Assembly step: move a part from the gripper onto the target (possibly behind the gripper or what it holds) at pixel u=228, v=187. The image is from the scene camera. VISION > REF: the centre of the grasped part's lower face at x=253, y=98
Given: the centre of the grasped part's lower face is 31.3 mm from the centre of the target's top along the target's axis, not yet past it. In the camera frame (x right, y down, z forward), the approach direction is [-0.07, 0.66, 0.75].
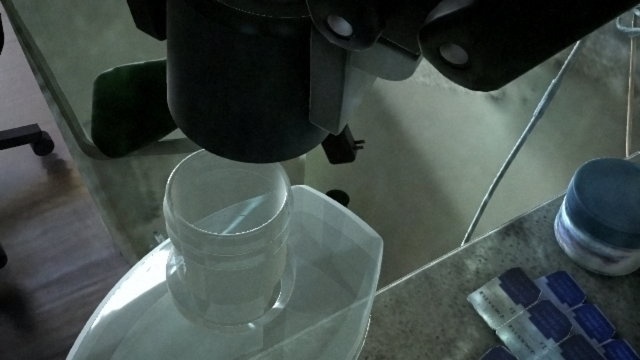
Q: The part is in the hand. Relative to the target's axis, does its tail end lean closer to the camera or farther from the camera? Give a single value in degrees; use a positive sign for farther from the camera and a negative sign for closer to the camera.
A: -5

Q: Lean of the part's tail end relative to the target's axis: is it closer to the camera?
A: Yes

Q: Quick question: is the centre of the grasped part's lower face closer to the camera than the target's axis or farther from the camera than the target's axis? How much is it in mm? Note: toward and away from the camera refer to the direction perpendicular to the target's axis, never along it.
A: 1.5 mm farther

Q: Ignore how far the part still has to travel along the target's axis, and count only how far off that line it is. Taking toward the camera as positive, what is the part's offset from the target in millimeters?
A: -1.5 mm

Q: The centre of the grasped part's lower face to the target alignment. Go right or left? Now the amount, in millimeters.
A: 7.1 mm left

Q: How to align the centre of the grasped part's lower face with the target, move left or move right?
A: Left

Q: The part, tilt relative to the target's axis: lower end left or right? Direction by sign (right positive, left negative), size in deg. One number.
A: -5

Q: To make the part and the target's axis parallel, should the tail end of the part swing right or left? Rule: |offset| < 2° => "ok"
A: Left
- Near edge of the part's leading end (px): x=256, y=165
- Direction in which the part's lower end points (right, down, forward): [-0.16, 0.60, 0.79]
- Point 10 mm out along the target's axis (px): x=227, y=163
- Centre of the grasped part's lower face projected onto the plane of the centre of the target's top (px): x=254, y=183
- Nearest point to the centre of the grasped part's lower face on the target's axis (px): x=224, y=103
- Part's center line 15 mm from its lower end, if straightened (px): x=253, y=49
